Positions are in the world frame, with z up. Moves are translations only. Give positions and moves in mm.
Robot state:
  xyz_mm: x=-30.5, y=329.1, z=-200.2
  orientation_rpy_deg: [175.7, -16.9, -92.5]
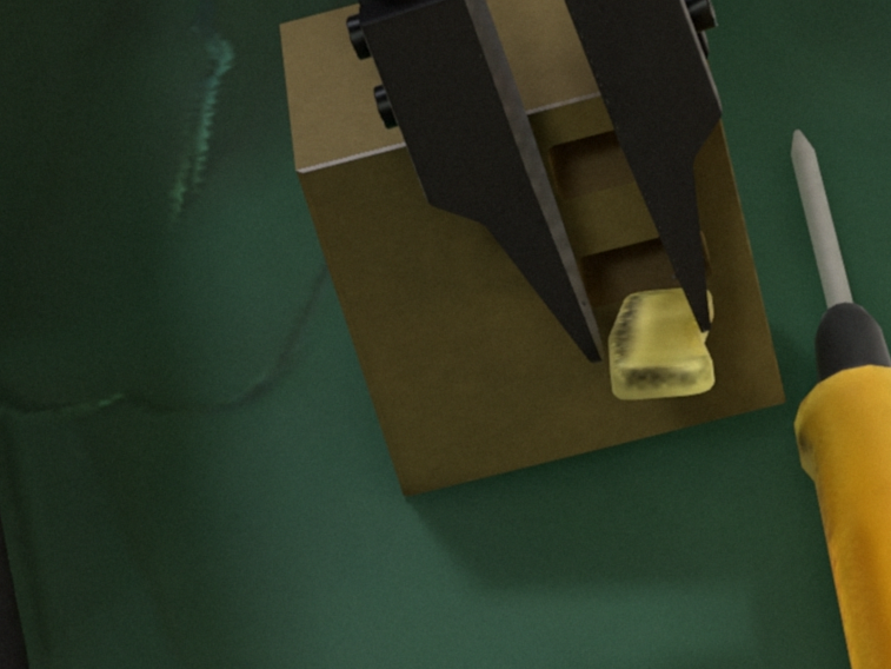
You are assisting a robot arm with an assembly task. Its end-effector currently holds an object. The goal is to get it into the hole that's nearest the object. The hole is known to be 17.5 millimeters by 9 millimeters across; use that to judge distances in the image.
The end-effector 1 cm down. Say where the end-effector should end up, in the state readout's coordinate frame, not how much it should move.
x=-30.5, y=329.1, z=-210.2

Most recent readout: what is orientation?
[175.7, -16.9, -92.5]
